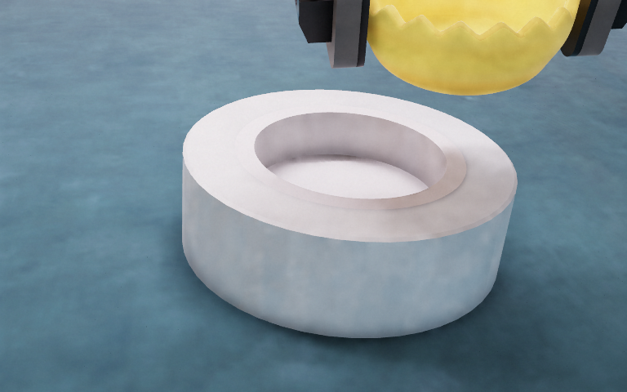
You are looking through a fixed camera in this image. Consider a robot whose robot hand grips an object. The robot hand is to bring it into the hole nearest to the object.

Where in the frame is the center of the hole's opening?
(350, 151)
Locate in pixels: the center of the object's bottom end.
(456, 67)
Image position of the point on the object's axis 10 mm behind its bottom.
(460, 26)
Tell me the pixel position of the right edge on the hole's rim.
(447, 164)
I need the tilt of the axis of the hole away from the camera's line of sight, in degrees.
65
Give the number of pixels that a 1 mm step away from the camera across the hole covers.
1.8
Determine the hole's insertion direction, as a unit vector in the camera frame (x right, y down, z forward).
[-0.08, 0.87, 0.48]
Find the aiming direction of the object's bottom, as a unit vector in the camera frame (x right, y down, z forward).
[0.00, 0.81, 0.58]
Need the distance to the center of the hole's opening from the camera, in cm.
19.9 cm
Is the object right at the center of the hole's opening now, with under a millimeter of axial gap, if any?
no
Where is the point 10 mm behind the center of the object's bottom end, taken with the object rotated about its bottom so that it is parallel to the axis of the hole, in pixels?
(463, 25)
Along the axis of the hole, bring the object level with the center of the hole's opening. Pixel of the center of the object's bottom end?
(439, 160)
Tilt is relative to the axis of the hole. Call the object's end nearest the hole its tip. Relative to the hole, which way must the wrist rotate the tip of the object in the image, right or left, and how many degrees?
Left, 4 degrees
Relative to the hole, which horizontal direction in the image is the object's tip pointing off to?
Right
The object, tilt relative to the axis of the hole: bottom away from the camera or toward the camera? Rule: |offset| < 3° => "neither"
away
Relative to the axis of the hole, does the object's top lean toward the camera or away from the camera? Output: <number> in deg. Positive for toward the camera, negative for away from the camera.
7
